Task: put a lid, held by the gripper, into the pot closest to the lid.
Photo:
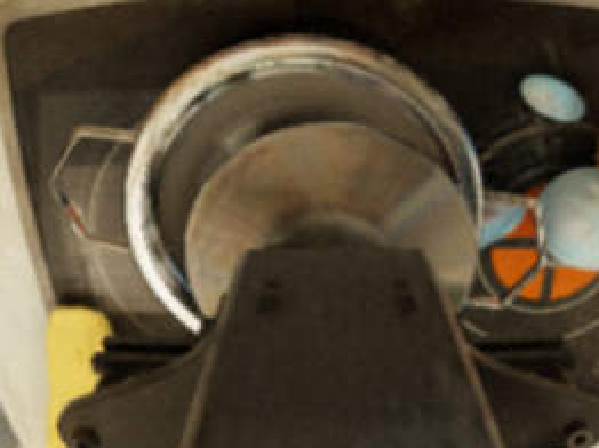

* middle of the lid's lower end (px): [330, 266]
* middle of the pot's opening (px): [299, 224]
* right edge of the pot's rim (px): [457, 230]
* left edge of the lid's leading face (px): [184, 261]
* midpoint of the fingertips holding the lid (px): [329, 276]
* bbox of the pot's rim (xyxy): [145, 64, 458, 350]
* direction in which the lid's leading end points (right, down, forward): [-0.03, -0.49, 0.87]
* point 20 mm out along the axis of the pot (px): [296, 260]
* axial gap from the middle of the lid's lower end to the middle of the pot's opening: 3 mm
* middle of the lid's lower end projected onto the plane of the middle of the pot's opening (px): [330, 260]
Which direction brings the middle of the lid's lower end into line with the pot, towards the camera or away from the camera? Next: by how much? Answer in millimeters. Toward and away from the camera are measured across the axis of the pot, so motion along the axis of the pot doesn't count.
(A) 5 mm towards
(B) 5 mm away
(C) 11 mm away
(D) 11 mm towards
D
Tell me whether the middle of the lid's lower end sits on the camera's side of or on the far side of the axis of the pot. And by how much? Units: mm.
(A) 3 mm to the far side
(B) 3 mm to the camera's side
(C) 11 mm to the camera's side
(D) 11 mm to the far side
D
